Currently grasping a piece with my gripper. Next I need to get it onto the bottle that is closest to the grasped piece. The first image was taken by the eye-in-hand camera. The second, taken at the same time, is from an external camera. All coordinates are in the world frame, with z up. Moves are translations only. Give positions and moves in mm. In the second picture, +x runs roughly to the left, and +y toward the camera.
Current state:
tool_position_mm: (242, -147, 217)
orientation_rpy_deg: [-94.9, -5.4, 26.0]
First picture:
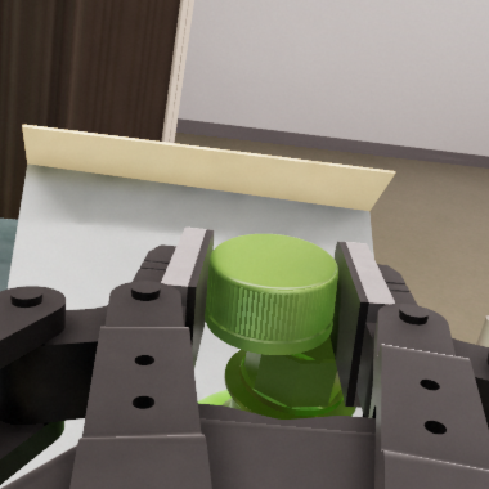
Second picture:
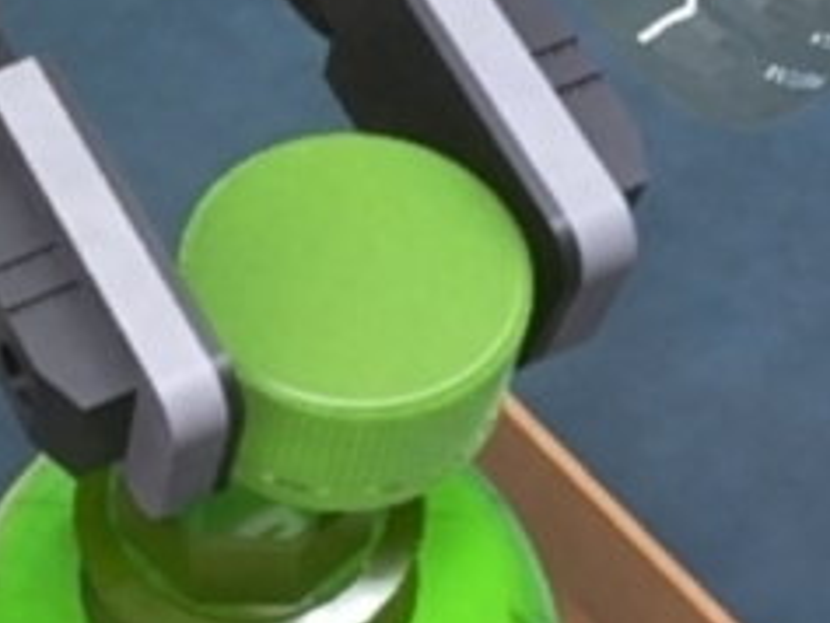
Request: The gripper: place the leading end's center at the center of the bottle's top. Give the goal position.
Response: (250, -142, 214)
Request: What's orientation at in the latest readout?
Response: [-94.9, -5.4, 26.0]
